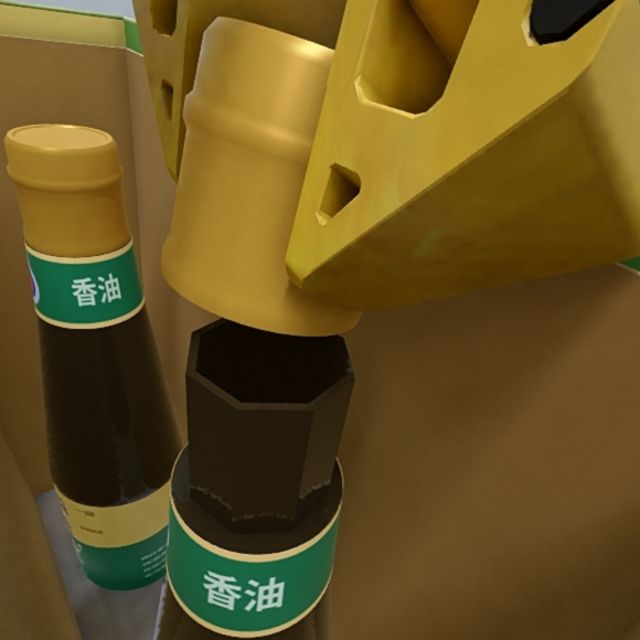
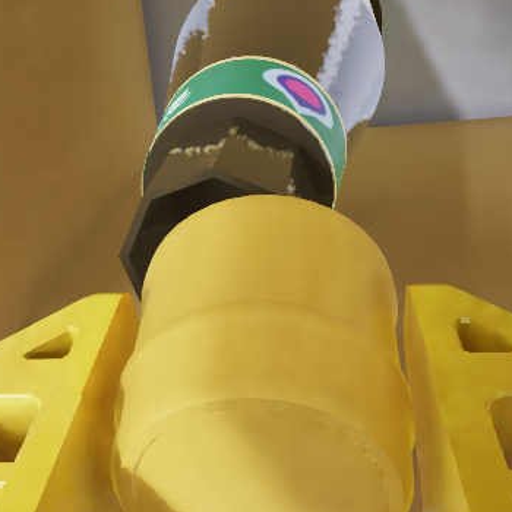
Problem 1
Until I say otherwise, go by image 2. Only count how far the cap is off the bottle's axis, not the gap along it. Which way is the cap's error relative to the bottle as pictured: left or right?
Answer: Right

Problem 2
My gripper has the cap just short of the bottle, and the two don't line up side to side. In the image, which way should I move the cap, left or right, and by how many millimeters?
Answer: Left, 8.7 mm

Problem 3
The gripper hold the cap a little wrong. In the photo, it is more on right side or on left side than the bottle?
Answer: Right side

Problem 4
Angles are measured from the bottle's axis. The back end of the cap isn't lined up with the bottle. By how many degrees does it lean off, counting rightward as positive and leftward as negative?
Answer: +6°

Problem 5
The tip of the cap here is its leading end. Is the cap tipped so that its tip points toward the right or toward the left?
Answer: Its tip points toward the left.

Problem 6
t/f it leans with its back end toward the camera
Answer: false

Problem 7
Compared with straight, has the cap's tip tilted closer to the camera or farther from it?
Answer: Closer to the camera.
